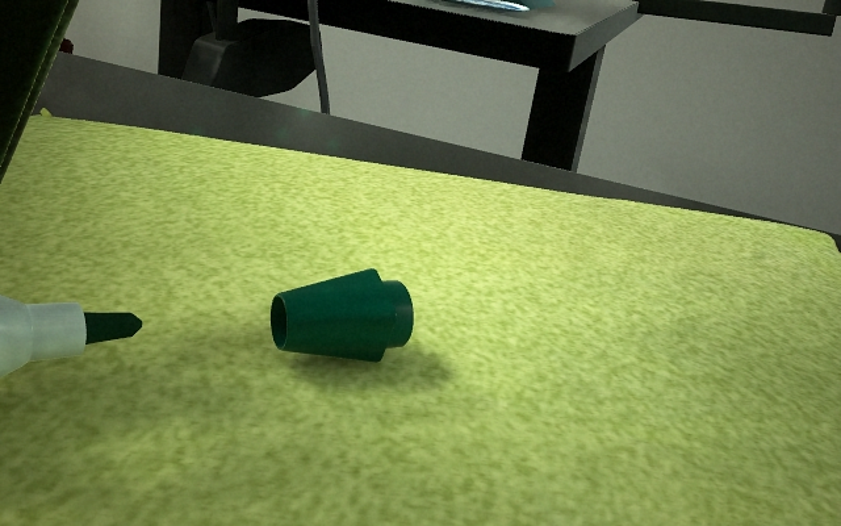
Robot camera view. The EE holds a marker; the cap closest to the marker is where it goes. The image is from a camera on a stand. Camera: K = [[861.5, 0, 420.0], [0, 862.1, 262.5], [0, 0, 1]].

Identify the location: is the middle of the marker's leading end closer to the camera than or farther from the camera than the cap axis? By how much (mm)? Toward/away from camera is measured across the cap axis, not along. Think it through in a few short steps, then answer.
Leading end at [141, 323], cap at [278, 322]
Gap along the axis ≈ 28.5 mm
Pushed straight in, it lands at [282, 314]
Its miss has a component of 3.7 px closer to the camera
Scale that way ≈ 1.46 px/mm
Offset = 3.7 / 1.46 = 2.5 mm
=> 2.5 mm closer
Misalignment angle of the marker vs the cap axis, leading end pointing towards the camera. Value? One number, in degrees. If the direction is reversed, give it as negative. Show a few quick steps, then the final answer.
If it were straight, the marker would be seen about 81° from end-on
It's seen about 70° from end-on
Its tail end leans 81 - 70 = 11° closer to the camera, so its leading end points farther from the camera
=> -11
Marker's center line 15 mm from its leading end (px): [60, 330]
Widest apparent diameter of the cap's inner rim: 52 px
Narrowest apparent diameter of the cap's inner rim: 16 px
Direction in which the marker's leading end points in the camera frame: [0.78, -0.04, 0.62]
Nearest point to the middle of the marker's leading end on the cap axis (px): [139, 331]
